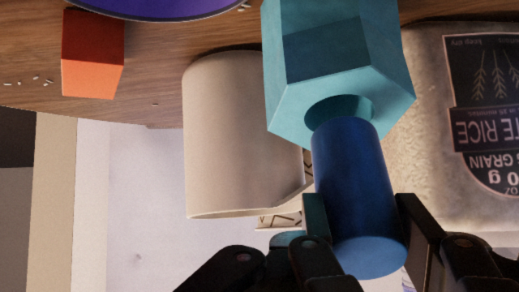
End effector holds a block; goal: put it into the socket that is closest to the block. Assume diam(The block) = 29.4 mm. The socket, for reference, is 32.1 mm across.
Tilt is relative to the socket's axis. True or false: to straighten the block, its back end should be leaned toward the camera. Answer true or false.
false

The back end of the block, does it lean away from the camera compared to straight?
No
